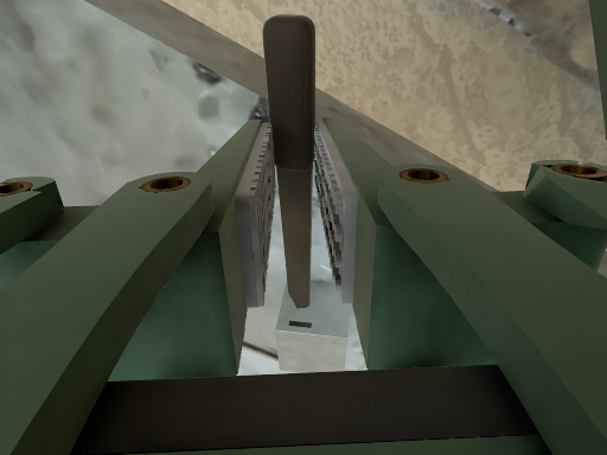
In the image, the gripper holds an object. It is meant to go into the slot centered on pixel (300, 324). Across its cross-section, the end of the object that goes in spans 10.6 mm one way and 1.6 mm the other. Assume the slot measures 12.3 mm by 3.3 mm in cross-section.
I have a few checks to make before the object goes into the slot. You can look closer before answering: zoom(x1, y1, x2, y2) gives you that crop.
zoom(240, 240, 380, 380)
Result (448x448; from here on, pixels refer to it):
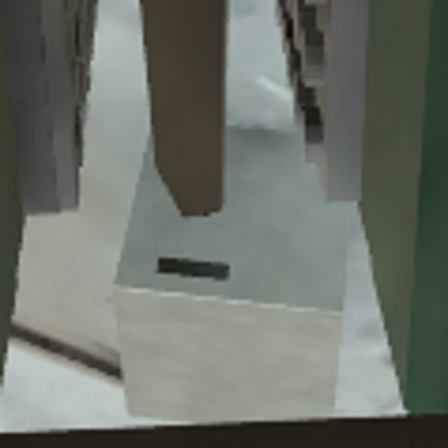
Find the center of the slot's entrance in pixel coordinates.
[192, 268]
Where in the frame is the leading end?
[190, 215]
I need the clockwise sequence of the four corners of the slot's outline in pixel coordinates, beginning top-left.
[159, 256], [229, 264], [227, 280], [155, 272]
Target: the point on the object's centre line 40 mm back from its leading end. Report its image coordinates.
[182, 14]
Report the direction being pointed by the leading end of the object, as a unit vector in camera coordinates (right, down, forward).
[0.02, 0.78, 0.63]
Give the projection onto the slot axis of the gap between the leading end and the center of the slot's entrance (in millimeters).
27 mm
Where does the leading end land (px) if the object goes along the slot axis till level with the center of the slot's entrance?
[194, 320]
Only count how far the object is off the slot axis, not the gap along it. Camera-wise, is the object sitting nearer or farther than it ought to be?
nearer
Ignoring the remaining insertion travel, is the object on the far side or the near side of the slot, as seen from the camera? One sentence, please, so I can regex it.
It is on the near side.
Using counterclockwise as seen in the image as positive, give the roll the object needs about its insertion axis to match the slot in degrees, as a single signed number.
11
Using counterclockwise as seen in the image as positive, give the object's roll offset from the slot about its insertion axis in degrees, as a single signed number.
-11
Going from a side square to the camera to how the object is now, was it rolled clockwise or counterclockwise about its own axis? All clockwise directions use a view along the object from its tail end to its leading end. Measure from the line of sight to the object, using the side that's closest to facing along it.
Clockwise
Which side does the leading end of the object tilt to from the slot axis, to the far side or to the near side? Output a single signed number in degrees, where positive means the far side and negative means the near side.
-1
